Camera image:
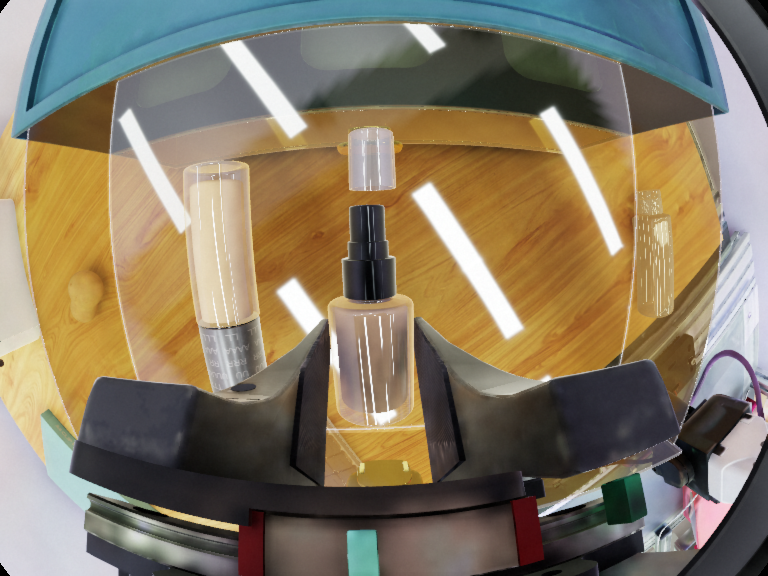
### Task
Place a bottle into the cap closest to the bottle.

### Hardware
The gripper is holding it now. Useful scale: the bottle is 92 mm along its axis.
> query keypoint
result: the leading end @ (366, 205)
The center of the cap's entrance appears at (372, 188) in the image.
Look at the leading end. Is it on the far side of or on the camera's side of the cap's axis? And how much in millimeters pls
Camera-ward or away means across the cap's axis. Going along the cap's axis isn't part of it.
Unclear from this view: somewhere between 6.0 mm to the camera's side and 11.0 mm to the far side. I'd look again from closer, or from another side.
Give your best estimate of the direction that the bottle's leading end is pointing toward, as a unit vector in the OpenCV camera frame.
[-0.03, -0.98, -0.18]
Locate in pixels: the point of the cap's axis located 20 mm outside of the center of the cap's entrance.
(374, 236)
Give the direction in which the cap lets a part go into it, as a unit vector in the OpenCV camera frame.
[-0.03, -0.98, -0.20]
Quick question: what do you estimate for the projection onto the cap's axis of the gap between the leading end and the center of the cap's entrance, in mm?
7.2 mm
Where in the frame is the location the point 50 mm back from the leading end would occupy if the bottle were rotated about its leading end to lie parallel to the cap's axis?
(371, 322)
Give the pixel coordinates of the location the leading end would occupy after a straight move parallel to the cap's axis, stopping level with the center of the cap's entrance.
(365, 188)
